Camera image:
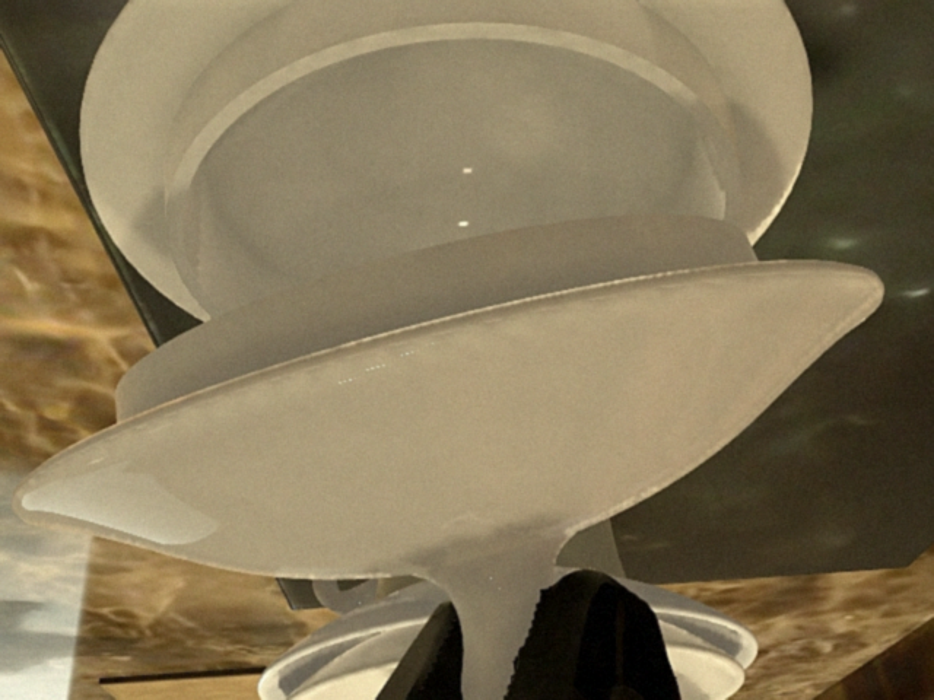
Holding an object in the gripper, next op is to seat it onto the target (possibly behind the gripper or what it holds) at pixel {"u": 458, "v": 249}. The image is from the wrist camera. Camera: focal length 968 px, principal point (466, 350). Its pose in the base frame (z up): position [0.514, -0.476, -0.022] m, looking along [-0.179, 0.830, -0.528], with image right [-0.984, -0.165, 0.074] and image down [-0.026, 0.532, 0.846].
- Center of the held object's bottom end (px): (440, 337)
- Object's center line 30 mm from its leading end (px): (501, 582)
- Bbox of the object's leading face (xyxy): [115, 213, 749, 419]
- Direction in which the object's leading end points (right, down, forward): [-0.24, -0.95, 0.19]
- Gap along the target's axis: 16.3 mm
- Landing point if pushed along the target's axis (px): (432, 232)

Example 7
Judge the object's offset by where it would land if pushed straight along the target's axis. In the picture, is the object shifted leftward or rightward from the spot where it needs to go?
It's shifted leftward.

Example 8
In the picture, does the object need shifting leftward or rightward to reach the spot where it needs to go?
It needs shifting rightward.

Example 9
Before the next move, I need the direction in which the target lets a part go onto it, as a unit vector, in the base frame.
[0.00, 0.00, -1.00]

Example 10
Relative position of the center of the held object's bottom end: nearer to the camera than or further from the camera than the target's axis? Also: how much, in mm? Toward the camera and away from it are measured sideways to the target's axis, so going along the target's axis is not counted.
Nearer, 4.1 mm

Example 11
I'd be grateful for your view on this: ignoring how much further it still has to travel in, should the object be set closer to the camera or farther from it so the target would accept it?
farther

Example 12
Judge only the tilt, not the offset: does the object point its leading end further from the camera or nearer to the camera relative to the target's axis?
Nearer

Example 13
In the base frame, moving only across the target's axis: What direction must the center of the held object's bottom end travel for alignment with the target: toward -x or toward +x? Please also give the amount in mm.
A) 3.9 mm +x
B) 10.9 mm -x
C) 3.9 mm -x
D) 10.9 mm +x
C

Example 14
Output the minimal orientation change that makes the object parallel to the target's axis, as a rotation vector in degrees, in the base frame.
[18, 13, 0]

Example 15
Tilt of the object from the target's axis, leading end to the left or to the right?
Left

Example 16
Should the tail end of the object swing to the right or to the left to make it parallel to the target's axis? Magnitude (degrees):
Left, 9 degrees
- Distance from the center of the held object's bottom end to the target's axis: 5.2 mm
